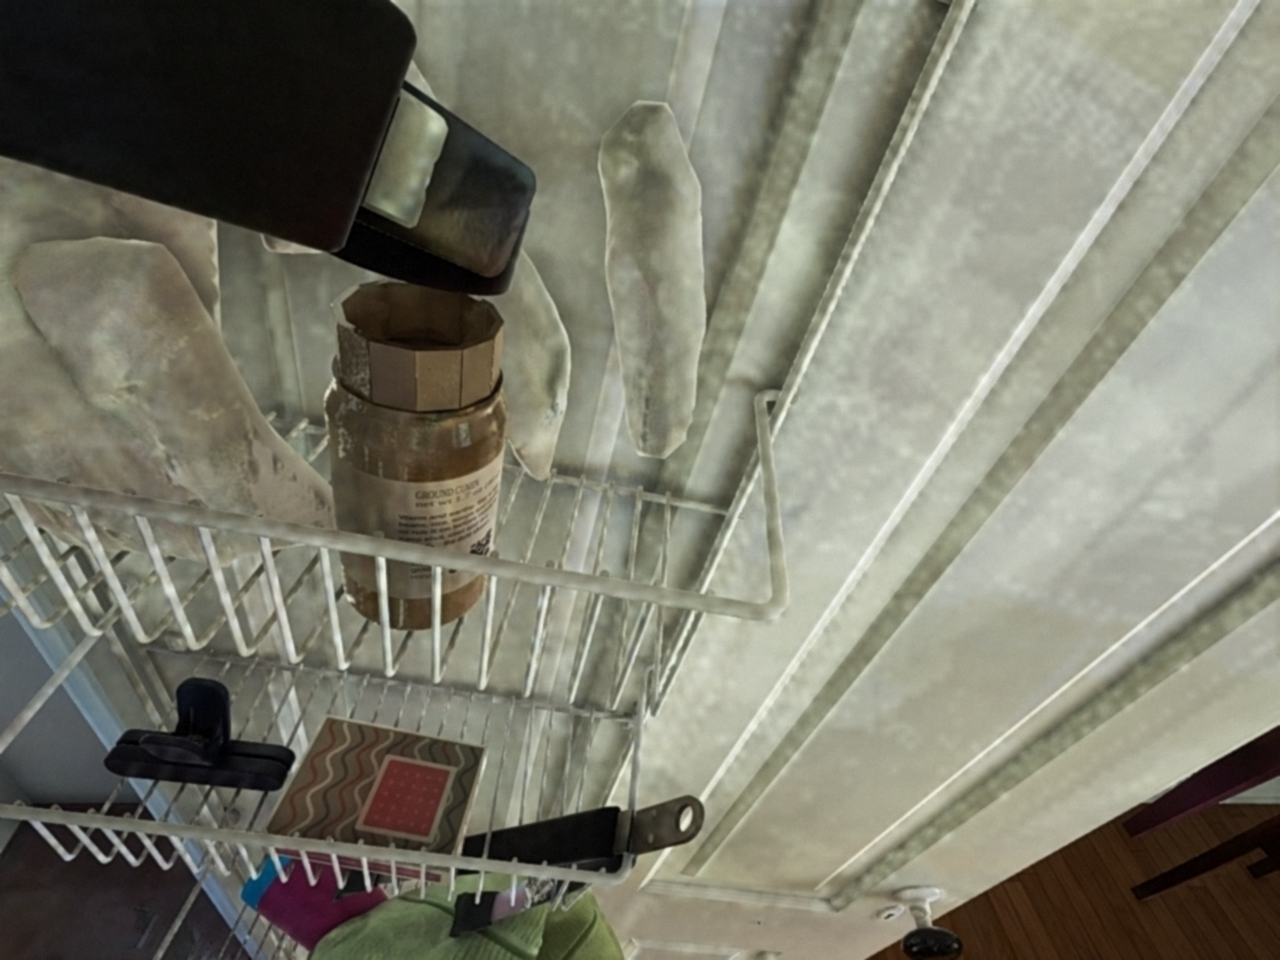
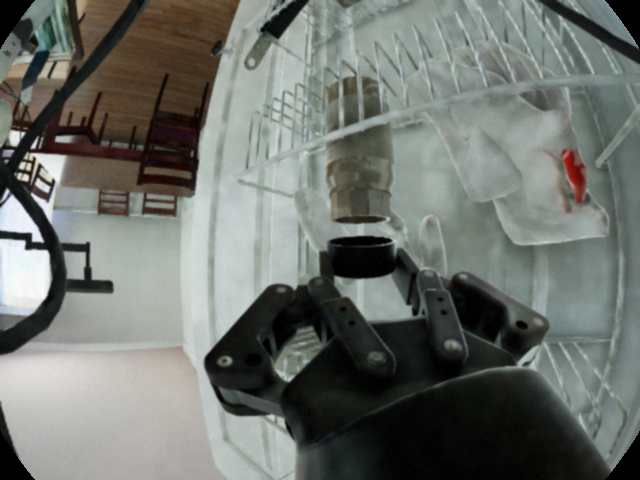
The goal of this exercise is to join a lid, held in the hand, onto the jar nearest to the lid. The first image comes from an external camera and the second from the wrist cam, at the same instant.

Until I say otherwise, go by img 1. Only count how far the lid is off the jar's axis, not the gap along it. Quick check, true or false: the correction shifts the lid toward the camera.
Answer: False

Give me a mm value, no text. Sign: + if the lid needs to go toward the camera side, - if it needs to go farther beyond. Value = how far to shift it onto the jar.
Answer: -1.6

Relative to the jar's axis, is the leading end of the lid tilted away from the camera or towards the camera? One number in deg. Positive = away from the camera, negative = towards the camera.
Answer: -8

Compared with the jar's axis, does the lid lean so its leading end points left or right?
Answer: left

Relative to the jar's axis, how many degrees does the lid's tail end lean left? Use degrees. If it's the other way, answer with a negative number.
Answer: -9

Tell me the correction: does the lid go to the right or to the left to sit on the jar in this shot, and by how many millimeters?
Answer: To the right, 2.0 millimeters

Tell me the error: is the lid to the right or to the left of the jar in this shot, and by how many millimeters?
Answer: To the left, 2.0 millimeters
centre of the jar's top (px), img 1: [421, 311]
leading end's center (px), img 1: [411, 258]
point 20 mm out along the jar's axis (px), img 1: [421, 226]
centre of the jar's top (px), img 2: [360, 220]
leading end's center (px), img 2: [361, 240]
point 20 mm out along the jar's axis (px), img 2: [361, 251]
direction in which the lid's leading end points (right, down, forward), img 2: [-0.04, -0.99, -0.15]
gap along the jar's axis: 13.4 mm
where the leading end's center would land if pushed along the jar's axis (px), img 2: [360, 219]
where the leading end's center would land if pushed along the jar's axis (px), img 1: [412, 313]

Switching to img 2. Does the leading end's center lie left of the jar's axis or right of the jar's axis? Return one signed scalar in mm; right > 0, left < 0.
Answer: 0.1
